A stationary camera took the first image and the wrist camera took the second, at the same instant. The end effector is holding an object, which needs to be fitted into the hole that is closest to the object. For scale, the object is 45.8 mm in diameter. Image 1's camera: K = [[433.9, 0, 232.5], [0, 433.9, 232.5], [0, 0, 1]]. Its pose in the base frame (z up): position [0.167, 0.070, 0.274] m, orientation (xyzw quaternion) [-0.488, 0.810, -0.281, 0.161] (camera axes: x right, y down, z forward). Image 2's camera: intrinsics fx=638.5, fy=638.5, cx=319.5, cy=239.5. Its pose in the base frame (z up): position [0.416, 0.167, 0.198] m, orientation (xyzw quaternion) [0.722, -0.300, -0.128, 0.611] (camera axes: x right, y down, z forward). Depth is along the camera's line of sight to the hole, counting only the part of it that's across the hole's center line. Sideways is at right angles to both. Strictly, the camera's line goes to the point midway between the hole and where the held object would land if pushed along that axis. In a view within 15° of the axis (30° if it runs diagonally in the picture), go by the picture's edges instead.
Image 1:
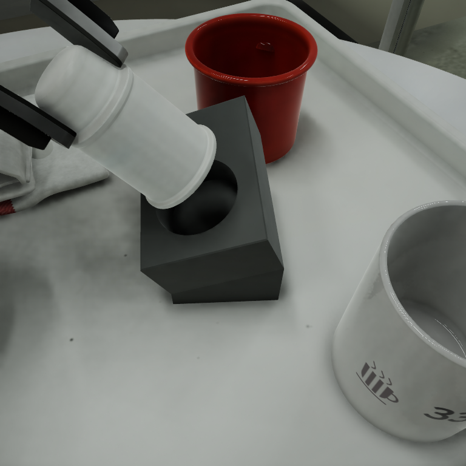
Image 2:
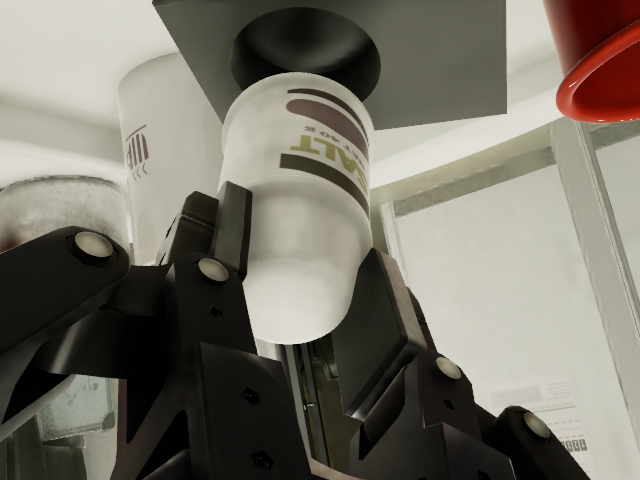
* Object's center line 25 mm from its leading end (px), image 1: (141, 137)
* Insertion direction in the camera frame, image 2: [0.04, -0.87, 0.50]
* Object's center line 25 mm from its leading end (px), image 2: (294, 190)
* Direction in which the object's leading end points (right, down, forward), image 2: [0.02, -0.63, 0.77]
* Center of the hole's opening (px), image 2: (305, 68)
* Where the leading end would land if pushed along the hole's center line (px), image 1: (201, 196)
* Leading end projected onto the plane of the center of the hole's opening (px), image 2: (304, 76)

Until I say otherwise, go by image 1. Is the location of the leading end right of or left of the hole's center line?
Right
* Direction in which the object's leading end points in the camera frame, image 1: [0.62, 0.43, 0.66]
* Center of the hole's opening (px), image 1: (195, 195)
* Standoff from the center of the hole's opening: 27 mm

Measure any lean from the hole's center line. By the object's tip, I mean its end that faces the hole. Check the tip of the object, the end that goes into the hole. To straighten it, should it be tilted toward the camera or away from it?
Away from it

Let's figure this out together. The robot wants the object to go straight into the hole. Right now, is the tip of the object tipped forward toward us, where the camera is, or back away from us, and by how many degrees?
Forward toward us, 14.9 degrees.
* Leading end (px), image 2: (298, 143)
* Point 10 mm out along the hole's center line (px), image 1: (188, 185)
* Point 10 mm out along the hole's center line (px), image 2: (303, 92)

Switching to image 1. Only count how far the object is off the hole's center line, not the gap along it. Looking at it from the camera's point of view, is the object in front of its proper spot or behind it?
front

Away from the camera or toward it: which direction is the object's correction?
Away from the camera.
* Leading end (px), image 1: (180, 167)

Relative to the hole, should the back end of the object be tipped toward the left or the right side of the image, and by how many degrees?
Toward the right side, 14.9 degrees

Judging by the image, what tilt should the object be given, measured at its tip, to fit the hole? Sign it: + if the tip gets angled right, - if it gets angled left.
-14.9°

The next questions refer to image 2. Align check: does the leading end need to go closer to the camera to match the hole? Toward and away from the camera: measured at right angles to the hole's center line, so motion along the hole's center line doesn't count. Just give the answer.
Yes

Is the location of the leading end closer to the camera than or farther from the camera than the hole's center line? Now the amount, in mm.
4 mm farther
